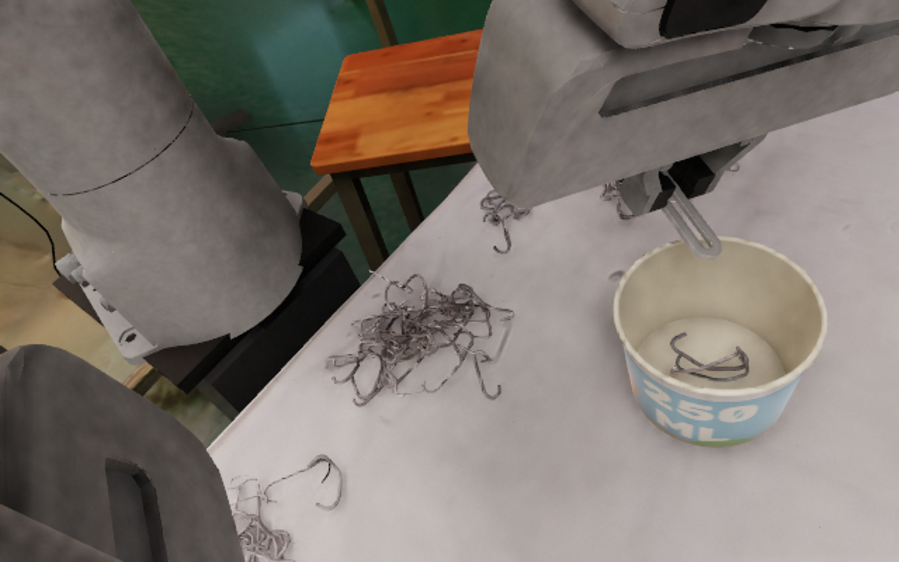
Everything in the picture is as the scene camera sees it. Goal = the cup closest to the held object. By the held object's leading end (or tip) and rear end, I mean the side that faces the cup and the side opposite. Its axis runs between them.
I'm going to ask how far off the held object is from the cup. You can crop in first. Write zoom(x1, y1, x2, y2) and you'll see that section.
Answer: zoom(479, 100, 899, 520)
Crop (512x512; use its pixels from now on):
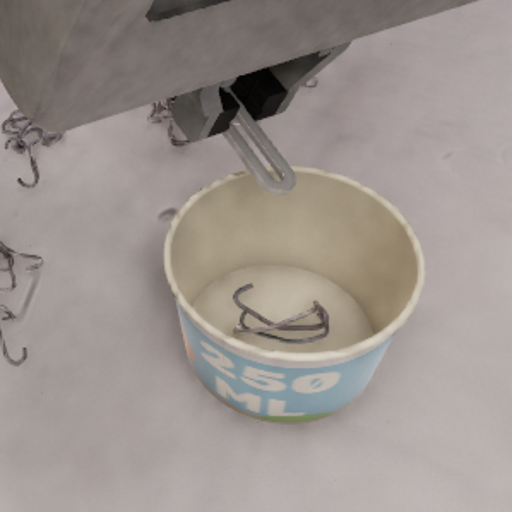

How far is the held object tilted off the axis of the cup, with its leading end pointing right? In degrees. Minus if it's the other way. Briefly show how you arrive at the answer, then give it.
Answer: Leading end at (239, 134)
10 mm back along its center line: (249, 117)
If it were straight, that would be at (240, 115)
The difference has a component of 9.3 px right
At about 2.84 px/mm, that's 9.3 / 2.84 = 3.3 mm
Its rear end leans asin(3.3 / 10) = 19° that way, so its leading end points left
=> -19

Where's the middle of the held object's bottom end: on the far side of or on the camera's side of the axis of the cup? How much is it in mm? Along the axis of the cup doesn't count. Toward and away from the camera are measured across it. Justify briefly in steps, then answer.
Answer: Leading end at (239, 134), cup at (287, 252)
Gap along the axis ≈ 41.8 mm
Pushed straight in, it lands at (236, 204)
Its miss has a component of 43.7 px away from the camera
Scale that way ≈ 1.89 px/mm
Offset = 43.7 / 1.89 = 23.1 mm
=> far side, 23.1 mm

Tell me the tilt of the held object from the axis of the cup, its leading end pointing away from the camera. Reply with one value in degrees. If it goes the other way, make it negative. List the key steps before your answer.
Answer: Leading end at (239, 134)
10 mm back along its center line: (249, 117)
If it were straight, that would be at (240, 115)
The difference has a component of 1.4 px towards the camera
At about 1.86 px/mm, that's 1.4 / 1.86 = 0.8 mm
Its rear end leans asin(0.8 / 10) = 5° that way, so its leading end points away from the camera
=> 5

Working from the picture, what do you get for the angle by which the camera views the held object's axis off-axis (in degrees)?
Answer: 43 deg

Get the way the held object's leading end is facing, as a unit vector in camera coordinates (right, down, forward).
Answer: [-0.06, 0.51, 0.86]

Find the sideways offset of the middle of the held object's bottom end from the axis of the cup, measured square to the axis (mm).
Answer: 31.2 mm
